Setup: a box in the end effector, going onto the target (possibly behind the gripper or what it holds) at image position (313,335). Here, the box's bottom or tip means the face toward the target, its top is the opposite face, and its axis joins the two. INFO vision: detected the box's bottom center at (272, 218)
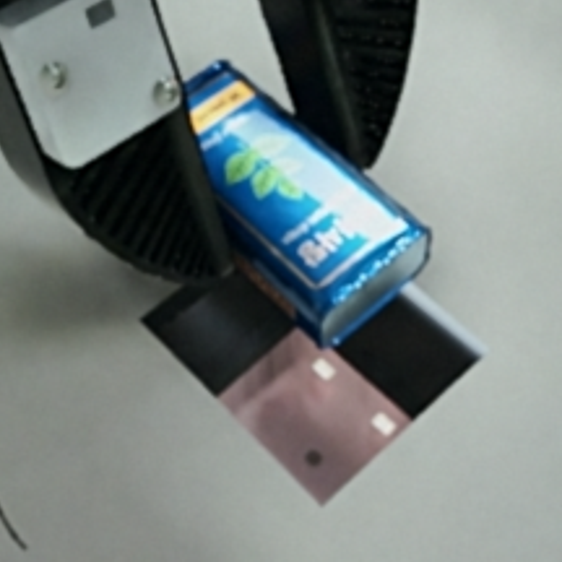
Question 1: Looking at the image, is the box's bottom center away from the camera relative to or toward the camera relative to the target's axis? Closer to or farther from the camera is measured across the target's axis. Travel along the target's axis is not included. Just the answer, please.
away
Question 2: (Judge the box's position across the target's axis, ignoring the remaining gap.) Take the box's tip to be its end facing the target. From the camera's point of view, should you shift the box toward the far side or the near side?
The near side
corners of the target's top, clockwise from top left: (135, 320), (305, 190), (492, 350), (322, 509)
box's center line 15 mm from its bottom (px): (271, 185)
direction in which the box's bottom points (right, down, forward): [-0.03, 0.62, 0.78]
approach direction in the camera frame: [-0.03, 0.63, 0.78]
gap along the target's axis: 12.9 mm
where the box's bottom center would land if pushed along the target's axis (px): (274, 245)
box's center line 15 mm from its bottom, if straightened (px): (271, 185)
